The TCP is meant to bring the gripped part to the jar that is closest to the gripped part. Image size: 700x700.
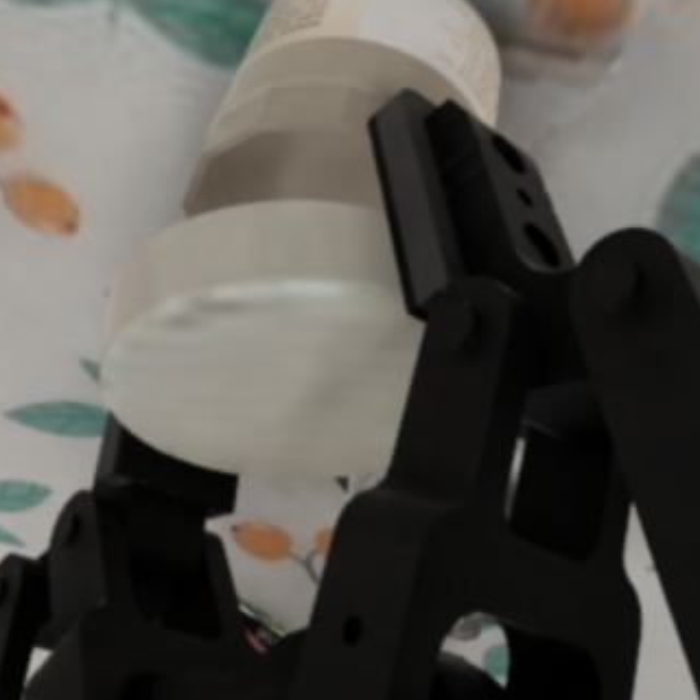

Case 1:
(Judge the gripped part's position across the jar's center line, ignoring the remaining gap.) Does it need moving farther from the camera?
Yes.
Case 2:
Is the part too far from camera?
No
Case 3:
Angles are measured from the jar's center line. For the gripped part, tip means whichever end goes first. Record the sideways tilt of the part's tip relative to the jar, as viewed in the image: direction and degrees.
Left, 14.0°
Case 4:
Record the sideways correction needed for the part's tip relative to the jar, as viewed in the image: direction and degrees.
Right, 14.0°
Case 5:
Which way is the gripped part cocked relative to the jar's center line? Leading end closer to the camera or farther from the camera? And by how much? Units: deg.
closer, 4.1 degrees
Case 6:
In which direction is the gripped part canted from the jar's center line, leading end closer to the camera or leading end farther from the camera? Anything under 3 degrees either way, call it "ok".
closer
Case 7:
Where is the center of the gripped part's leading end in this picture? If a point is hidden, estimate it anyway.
x=298, y=316
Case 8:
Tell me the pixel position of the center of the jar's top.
x=325, y=237
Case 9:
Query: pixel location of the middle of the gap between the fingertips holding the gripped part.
x=307, y=218
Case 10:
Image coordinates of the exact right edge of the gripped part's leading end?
x=478, y=333
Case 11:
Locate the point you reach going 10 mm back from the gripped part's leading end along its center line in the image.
x=297, y=378
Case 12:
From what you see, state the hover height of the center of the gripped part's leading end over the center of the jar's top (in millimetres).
18.2 mm
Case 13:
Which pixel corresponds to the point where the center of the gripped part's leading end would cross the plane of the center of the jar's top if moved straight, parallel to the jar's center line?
x=324, y=228
